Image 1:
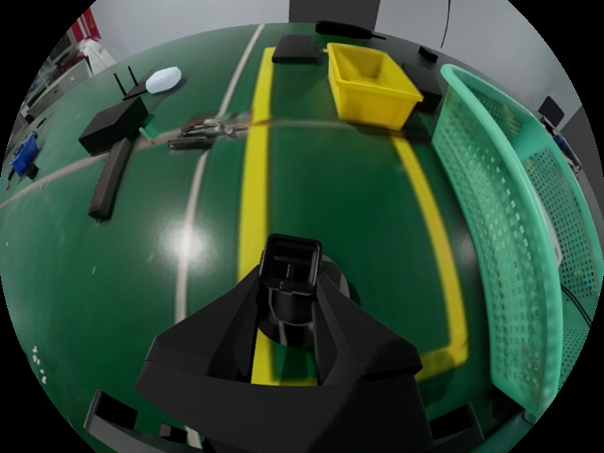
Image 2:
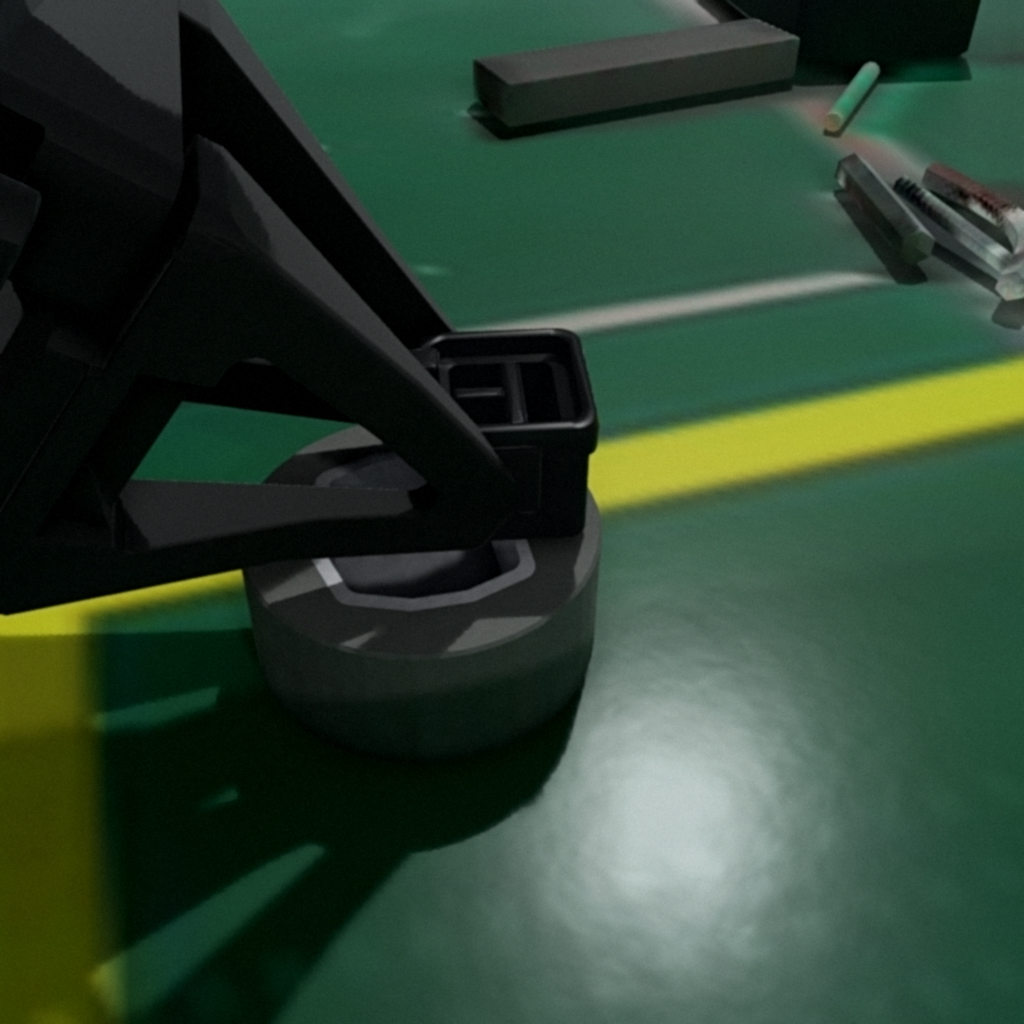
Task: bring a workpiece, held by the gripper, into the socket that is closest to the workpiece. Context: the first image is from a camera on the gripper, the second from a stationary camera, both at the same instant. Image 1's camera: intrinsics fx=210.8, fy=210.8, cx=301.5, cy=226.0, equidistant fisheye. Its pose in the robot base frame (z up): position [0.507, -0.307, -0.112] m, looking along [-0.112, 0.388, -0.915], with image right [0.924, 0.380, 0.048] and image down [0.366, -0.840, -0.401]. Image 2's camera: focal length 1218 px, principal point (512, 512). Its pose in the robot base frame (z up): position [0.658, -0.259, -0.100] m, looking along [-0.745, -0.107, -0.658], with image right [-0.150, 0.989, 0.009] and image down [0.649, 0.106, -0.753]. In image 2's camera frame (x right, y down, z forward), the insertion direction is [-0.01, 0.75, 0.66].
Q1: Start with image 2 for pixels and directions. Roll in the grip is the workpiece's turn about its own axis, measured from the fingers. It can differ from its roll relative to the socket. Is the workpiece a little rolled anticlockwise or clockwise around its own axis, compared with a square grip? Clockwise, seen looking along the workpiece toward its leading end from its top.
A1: Clockwise
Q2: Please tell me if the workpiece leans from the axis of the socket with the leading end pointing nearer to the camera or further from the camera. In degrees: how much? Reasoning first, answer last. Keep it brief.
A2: Leading end at (503, 490)
20 mm back along its center line: (503, 396)
If it were straight, that would be at (504, 397)
The difference has a component of 1.1 px further from the camera
At about 3.58 px/mm, that's 1.1 / 3.58 = 0.3 mm
Its top leans asin(0.3 / 20) = 1° that way, so its leading end points nearer to the camera
Final answer: Nearer, 1°
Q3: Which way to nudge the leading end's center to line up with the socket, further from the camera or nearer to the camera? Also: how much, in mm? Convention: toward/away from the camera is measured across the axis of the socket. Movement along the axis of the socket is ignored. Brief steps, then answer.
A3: Leading end at (503, 490), socket at (421, 522)
Gap along the axis ≈ 0.4 mm
Pushed straight in, it lands at (503, 492)
Its miss has a component of 28.2 px further from the camera
Scale that way ≈ 3.79 px/mm
Offset = 28.2 / 3.79 = 7.4 mm
Final answer: Nearer, 7.4 mm
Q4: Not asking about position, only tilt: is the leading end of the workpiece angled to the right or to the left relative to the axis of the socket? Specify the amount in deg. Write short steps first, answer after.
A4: Leading end at (503, 490)
20 mm back along its center line: (503, 396)
If it were straight, that would be at (504, 397)
The difference has a component of 0.3 px to the left
At about 6.08 px/mm, that's 0.3 / 6.08 = 0.0 mm
Its top leans asin(0.0 / 20) = 0° that way
Final answer: 0°
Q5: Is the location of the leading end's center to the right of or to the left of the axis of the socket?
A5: Right
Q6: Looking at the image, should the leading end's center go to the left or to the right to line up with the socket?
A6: Left
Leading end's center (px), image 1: (291, 271)
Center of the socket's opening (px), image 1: (299, 297)
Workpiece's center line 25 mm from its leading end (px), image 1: (291, 261)
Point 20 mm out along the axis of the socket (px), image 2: (416, 428)
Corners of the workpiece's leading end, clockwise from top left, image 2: (427, 446), (568, 439), (587, 538), (431, 546)
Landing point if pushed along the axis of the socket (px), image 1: (291, 271)
